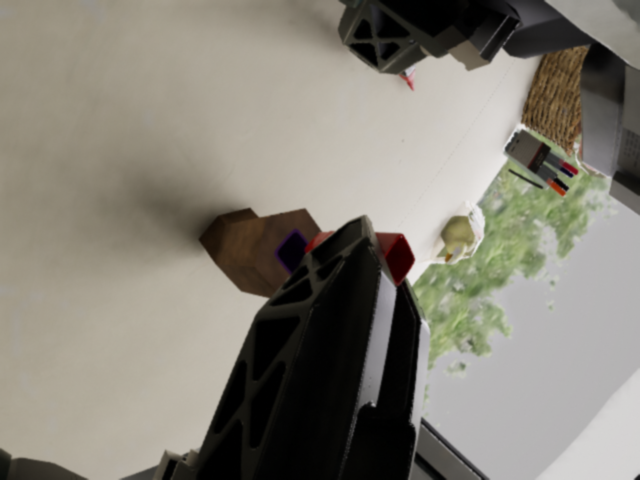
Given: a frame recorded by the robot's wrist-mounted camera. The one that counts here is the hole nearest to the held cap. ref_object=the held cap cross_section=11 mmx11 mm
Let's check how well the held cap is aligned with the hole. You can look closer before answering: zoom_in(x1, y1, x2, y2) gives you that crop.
zoom_in(220, 150, 440, 370)
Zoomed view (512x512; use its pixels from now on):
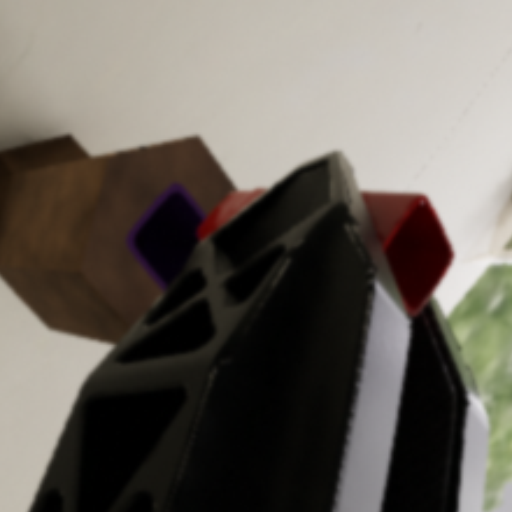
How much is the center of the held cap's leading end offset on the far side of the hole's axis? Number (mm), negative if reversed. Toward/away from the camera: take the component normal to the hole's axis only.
1
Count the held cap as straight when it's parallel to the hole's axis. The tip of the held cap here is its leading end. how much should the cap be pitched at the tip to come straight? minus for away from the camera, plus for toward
+3.3°
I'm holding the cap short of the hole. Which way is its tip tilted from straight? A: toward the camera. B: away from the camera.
B
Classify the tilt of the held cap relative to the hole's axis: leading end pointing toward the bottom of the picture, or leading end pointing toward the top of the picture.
up
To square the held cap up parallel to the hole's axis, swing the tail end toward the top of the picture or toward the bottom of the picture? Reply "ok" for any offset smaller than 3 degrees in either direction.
up
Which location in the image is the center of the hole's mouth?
(176, 241)
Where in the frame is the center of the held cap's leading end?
(229, 233)
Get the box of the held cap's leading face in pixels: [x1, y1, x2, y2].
[188, 185, 266, 281]
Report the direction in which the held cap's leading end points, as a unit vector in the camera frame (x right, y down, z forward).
[-0.60, -0.04, 0.80]
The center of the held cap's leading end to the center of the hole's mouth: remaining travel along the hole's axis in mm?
11 mm
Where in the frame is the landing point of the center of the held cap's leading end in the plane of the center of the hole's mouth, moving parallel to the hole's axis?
(183, 234)
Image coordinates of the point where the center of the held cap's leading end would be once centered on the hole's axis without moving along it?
(221, 240)
